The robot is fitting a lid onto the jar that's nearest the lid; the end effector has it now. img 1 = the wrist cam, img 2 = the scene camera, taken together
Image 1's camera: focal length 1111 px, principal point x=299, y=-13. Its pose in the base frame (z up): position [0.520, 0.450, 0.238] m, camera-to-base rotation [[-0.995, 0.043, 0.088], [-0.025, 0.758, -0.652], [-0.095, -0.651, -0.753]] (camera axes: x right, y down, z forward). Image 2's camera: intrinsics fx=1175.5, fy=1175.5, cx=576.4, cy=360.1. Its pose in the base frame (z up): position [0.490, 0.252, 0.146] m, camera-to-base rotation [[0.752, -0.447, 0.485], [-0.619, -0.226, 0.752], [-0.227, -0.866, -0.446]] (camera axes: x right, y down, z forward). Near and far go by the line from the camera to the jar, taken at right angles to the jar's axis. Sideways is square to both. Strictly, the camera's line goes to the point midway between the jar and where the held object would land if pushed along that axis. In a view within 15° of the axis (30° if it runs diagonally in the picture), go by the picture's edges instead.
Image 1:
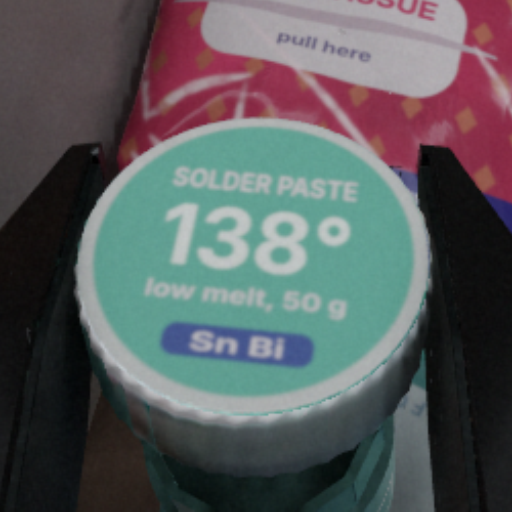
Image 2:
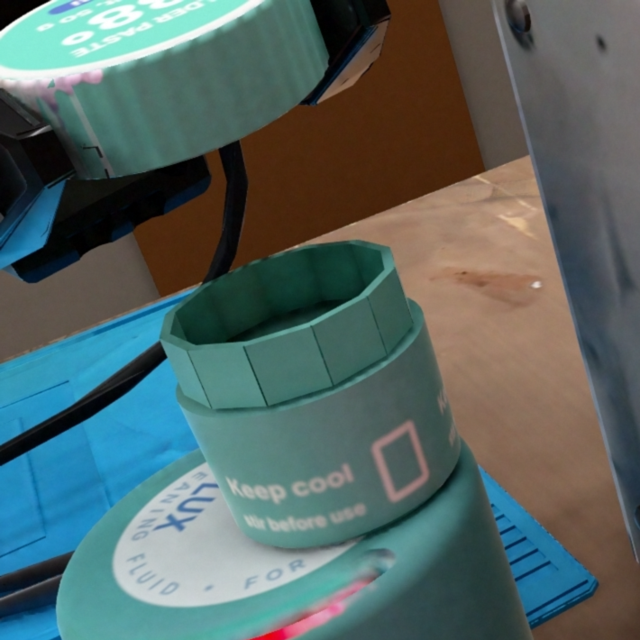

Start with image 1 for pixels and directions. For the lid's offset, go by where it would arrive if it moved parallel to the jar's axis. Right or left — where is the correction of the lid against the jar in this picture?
Left

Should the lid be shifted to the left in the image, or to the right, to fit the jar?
It should be shifted to the left.
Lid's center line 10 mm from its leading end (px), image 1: x=254, y=259
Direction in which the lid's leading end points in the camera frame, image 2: [0.20, 0.79, 0.58]
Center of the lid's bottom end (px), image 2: x=179, y=102
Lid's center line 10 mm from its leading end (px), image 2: x=145, y=24
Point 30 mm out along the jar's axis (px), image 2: x=194, y=71
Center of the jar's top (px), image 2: x=278, y=291
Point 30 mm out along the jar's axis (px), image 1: x=227, y=297

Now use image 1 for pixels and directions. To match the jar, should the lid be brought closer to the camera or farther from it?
Farther

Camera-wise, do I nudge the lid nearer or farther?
farther
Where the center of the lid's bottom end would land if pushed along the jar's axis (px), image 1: x=283, y=401
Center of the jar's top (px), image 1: x=259, y=398

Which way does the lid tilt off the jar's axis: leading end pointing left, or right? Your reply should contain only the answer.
Left

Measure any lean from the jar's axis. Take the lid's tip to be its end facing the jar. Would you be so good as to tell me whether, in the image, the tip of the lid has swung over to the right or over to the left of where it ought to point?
It has swung 7° over to the left.

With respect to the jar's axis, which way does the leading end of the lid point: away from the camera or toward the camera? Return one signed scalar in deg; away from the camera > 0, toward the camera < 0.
-6

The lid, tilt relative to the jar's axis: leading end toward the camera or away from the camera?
Toward
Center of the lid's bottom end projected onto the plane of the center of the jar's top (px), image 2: x=256, y=300
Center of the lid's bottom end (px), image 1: x=257, y=312

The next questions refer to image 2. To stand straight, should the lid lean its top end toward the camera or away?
away
